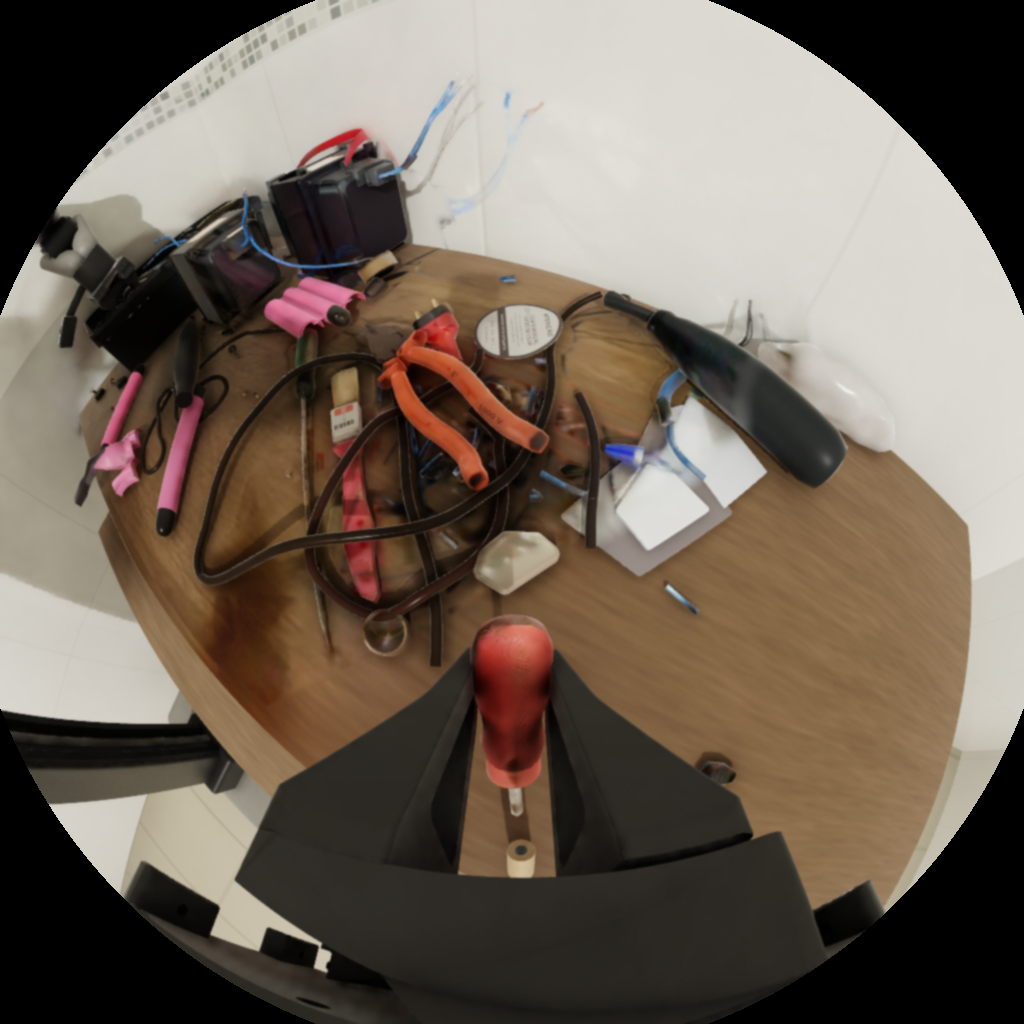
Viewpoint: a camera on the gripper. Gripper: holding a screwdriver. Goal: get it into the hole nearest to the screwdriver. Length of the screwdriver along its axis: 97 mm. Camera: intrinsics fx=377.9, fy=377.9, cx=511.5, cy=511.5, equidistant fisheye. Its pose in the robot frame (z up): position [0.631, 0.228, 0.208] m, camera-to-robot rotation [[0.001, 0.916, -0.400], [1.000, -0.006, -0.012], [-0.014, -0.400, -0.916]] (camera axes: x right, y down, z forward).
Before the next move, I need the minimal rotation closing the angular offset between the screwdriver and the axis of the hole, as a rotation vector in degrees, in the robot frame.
[0, -4, -1]
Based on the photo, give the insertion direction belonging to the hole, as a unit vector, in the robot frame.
[0.82, 0.00, -0.57]
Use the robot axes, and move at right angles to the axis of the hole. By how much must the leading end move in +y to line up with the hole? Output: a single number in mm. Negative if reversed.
2
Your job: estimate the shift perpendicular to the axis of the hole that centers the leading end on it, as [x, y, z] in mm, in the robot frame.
[3.1, 1.7, 4.5]
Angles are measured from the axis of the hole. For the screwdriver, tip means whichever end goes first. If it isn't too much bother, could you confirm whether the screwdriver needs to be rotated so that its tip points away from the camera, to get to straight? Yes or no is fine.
No
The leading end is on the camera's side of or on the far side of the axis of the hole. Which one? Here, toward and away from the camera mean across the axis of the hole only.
Far side
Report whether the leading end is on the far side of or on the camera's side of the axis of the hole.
Far side
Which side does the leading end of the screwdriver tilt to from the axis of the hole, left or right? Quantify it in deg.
1 degree right
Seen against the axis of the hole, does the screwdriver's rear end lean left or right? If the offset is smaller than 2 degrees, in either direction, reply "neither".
neither
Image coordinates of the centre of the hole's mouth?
(521,850)
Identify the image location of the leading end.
(517,814)
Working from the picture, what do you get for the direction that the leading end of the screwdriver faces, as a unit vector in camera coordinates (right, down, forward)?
[0.02, 0.97, 0.26]
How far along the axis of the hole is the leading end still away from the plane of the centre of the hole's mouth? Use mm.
24 mm
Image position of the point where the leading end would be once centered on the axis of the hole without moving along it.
(521,824)
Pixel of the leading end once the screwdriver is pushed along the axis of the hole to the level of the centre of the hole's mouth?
(517,840)
